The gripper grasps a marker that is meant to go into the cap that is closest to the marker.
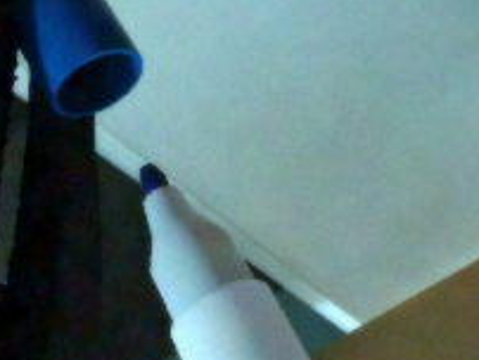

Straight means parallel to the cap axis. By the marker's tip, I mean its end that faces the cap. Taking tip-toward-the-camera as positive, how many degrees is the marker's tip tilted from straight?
-8 degrees

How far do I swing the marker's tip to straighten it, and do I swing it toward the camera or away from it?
8°, toward the camera

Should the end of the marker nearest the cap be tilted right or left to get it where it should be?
left

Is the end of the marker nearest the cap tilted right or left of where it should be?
right

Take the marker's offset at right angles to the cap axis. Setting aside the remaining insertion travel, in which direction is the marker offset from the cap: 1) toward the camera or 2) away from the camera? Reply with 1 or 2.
2

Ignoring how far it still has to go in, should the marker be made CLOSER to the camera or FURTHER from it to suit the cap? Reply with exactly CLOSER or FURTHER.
CLOSER
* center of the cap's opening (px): (98, 84)
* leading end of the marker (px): (145, 165)
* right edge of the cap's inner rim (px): (137, 61)
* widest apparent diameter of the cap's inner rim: 90 px
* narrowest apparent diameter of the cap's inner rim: 47 px
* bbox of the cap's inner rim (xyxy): [56, 52, 138, 113]
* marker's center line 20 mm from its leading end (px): (198, 269)
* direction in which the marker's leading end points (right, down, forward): [-0.43, -0.77, 0.46]
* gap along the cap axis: 12 mm
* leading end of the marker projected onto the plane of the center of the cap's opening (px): (111, 108)
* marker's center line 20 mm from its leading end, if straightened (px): (208, 271)
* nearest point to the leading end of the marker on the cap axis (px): (133, 143)
